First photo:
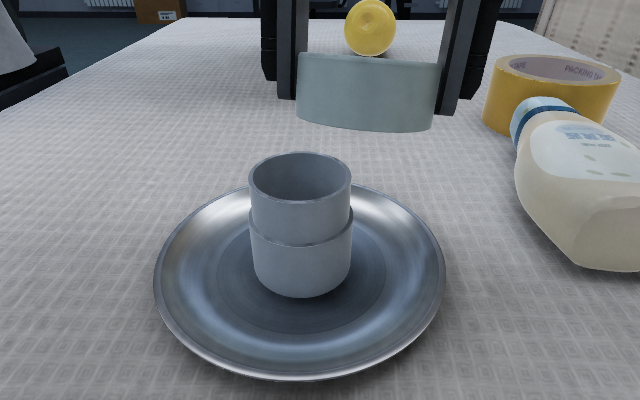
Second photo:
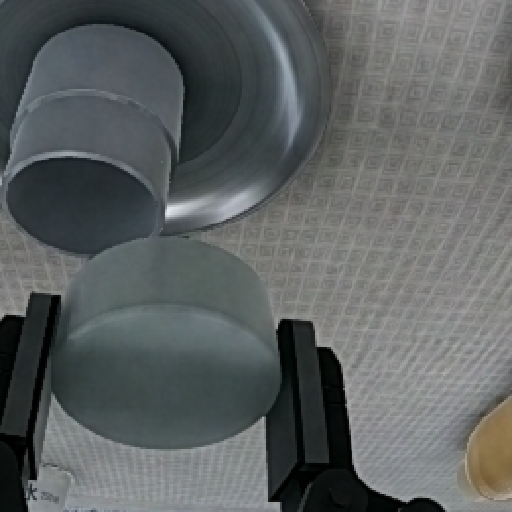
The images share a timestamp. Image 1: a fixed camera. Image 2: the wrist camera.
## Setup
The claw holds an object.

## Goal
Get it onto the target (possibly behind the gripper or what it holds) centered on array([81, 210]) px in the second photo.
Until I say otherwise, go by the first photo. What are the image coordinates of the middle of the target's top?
(300, 174)

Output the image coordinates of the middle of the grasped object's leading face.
(362, 119)

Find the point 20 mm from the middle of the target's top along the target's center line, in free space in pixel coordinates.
(298, 131)

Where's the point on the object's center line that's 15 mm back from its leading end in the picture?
(367, 78)

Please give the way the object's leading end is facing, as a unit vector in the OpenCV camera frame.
[-0.08, 0.93, 0.35]

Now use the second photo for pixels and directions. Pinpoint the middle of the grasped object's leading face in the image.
(166, 318)

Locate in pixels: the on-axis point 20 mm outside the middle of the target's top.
(68, 272)

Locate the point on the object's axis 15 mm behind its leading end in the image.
(165, 365)

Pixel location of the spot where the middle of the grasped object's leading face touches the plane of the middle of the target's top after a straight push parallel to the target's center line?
(175, 227)

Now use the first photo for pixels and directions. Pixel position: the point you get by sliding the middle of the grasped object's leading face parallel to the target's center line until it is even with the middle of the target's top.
(357, 182)

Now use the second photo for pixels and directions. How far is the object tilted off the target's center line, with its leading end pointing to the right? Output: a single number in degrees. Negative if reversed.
-2

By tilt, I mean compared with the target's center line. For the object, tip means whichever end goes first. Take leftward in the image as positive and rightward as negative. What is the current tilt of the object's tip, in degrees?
2°

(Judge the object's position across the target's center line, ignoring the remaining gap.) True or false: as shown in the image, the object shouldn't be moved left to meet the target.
False

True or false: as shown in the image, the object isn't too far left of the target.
True

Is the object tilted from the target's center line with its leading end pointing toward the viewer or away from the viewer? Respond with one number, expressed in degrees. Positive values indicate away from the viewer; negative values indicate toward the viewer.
14

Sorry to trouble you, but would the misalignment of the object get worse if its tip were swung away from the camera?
Yes

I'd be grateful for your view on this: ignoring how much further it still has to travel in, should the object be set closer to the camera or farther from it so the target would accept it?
closer

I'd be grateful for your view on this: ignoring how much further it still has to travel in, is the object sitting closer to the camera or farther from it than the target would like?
farther
